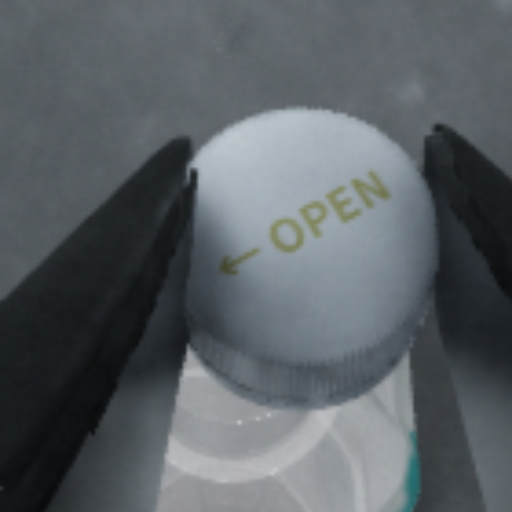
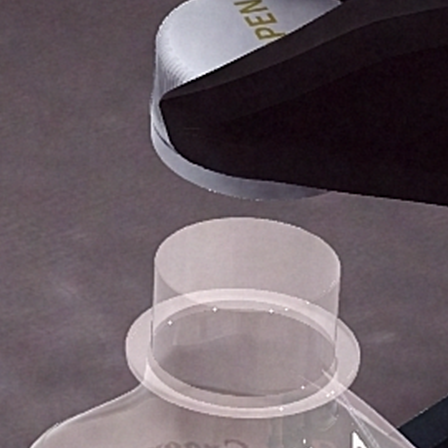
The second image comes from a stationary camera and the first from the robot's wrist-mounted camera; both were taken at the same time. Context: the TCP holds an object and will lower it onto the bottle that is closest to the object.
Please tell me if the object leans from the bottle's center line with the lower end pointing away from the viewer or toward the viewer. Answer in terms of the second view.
away

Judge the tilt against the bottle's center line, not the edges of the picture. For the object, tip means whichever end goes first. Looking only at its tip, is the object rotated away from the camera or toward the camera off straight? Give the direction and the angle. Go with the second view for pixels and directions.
Away from the camera, 3°

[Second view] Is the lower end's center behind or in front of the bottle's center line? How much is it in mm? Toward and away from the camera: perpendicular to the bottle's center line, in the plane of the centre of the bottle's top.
behind, 6.9 mm

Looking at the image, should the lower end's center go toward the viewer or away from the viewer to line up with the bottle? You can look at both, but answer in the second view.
toward

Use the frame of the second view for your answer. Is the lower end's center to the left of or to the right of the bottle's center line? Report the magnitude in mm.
right, 1.2 mm

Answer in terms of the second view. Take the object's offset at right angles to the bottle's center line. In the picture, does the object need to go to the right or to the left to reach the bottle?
It needs to go to the left.
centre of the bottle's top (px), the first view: (238, 322)
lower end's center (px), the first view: (300, 279)
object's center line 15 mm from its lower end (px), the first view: (302, 223)
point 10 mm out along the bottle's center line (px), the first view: (240, 291)
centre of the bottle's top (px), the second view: (247, 262)
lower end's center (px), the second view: (265, 138)
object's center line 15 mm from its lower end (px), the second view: (271, 40)
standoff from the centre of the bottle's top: 14.9 mm
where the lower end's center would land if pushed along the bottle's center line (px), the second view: (258, 236)
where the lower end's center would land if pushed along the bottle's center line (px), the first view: (292, 326)
